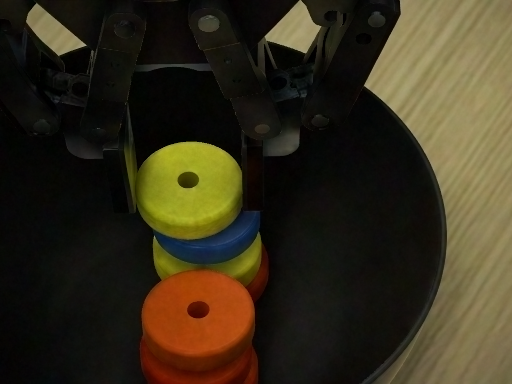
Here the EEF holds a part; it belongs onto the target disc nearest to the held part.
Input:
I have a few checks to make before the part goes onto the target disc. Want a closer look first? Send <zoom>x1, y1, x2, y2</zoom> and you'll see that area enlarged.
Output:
<zoom>90, 110, 320, 340</zoom>
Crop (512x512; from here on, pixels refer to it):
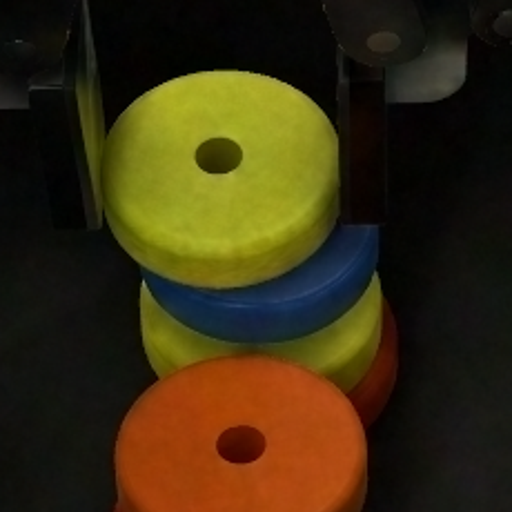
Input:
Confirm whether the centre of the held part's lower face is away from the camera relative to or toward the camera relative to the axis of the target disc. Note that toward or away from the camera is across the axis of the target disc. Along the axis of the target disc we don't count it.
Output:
away
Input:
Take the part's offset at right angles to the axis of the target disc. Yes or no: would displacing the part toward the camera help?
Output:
Yes
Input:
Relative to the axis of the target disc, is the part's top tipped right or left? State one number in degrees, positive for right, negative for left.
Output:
-2
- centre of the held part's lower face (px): [223, 198]
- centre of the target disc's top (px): [257, 211]
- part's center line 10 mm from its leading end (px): [220, 157]
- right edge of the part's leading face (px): [343, 192]
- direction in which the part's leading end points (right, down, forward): [0.03, 0.63, 0.78]
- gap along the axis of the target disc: 1.3 mm
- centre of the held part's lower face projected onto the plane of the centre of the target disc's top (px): [224, 204]
